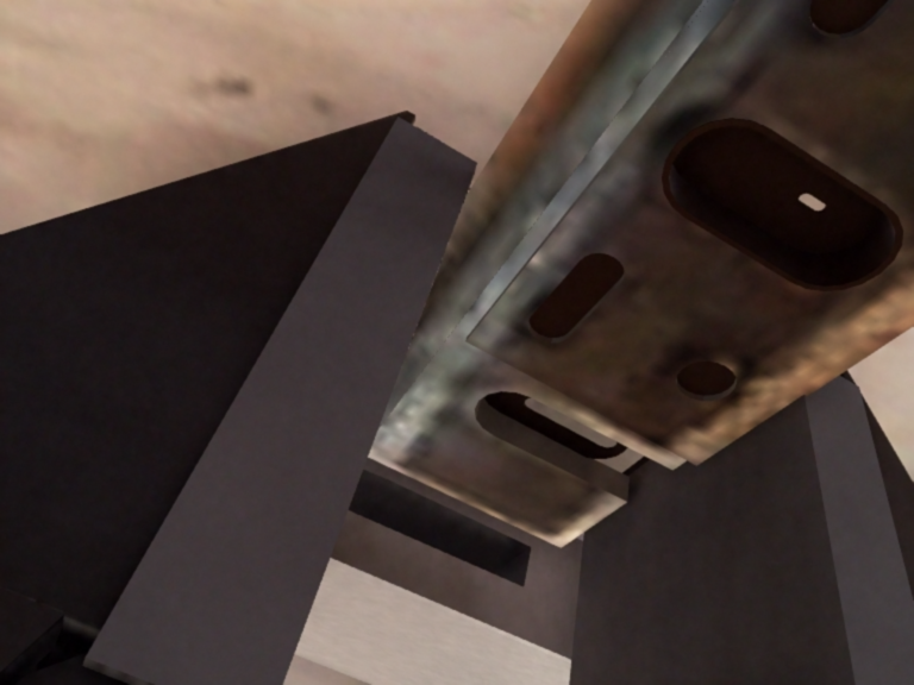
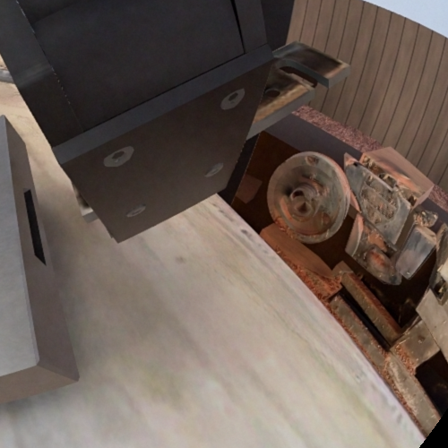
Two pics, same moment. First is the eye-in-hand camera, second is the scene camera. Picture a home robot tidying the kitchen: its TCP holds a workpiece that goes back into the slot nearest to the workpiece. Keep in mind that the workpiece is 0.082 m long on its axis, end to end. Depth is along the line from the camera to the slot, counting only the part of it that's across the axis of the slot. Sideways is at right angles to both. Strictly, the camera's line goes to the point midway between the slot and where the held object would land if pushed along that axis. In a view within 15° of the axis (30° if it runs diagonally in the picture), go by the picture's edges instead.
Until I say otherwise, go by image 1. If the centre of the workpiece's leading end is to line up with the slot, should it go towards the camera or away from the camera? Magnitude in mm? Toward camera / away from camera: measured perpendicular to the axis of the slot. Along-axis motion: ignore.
away, 2.8 mm

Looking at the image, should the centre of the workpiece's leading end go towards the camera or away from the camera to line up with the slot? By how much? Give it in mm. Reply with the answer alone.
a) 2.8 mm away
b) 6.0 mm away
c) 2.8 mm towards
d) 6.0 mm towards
a

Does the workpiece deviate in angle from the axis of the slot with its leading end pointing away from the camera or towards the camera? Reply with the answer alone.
towards
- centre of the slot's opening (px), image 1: x=417, y=516
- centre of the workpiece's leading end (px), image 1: x=447, y=480
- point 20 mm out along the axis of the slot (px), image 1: x=498, y=435
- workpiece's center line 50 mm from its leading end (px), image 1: x=891, y=41
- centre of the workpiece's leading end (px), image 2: x=72, y=182
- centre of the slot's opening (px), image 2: x=32, y=217
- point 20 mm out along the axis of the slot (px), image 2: x=102, y=179
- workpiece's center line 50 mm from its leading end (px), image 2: x=243, y=93
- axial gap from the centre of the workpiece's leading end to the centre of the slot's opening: 13.1 mm
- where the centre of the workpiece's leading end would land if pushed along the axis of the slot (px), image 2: x=26, y=208
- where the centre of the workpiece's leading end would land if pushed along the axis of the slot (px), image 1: x=399, y=529
